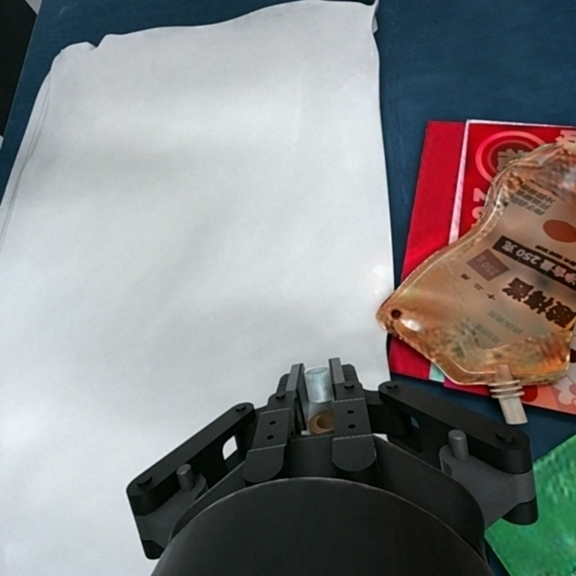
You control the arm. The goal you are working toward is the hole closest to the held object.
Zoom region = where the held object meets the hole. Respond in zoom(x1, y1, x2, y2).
zoom(270, 340, 380, 450)
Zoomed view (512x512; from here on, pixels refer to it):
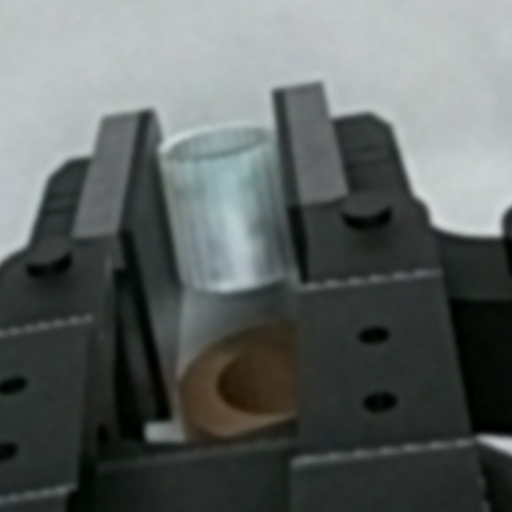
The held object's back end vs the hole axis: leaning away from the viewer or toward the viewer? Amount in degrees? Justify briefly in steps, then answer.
Leading end at (241, 270)
10 mm back along its center line: (227, 191)
If it were straight, that would be at (227, 195)
The difference has a component of 4.6 px away from the viewer
At about 3.4 px/mm, that's 4.6 / 3.4 = 1.4 mm
Its back end leans asin(1.4 / 10) = 8° that way, so its leading end points toward the viewer
Final answer: 8° away
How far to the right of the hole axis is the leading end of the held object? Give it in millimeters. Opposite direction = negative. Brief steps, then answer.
Leading end at (241, 270), hole at (281, 376)
Gap along the axis ≈ 12.0 mm
Pushed straight in, it lands at (259, 358)
Its miss has a component of 18.7 px to the left
Scale that way ≈ 8.04 px/mm
Offset = 18.7 / 8.04 = 2.3 mm
Final answer: -2.3
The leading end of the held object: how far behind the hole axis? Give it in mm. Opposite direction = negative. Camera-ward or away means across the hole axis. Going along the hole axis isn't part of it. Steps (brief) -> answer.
Leading end at (241, 270), hole at (281, 376)
Gap along the axis ≈ 12.0 mm
Pushed straight in, it lands at (259, 358)
Its miss has a component of 21.8 px away from the viewer
Scale that way ≈ 4.35 px/mm
Offset = 21.8 / 4.35 = 5.0 mm
Final answer: 5.0
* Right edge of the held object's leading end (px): (304, 260)
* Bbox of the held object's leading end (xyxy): [180, 247, 304, 294]
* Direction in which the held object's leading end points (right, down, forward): [0.18, 0.98, -0.01]
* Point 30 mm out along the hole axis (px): (237, 147)
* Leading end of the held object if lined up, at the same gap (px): (264, 286)
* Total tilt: 8°
